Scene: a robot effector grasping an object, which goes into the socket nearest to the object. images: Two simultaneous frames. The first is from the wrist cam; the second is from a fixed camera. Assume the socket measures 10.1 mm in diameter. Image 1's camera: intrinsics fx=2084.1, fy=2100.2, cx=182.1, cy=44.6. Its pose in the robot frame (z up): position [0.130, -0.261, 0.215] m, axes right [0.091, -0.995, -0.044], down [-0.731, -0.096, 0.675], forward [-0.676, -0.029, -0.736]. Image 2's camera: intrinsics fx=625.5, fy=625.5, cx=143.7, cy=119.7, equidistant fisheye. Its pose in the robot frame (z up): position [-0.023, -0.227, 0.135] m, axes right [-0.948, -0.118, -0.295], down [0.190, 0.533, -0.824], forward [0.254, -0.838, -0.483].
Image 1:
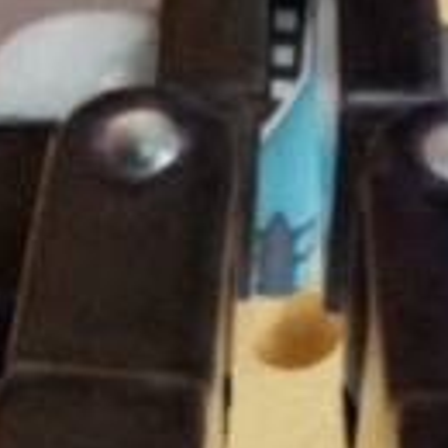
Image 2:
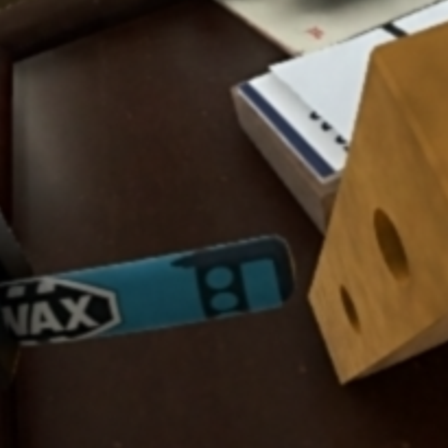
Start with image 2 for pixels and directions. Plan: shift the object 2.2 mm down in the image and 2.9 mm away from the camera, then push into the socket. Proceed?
Not yet. Swing the object's tail end 9° down in the image and 6° toward the camera, pivoting on its leading end. Then make that move, and slide it straight in.
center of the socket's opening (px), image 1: (294, 330)
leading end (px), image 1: (272, 276)
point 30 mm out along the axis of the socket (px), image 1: (247, 115)
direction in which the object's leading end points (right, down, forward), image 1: [-0.01, 0.72, 0.69]
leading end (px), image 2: (294, 265)
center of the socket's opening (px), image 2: (390, 247)
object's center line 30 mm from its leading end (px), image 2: (48, 307)
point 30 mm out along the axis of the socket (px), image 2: (154, 332)
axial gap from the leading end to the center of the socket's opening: 12.2 mm
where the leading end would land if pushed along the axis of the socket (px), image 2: (390, 227)
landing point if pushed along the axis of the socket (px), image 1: (290, 358)
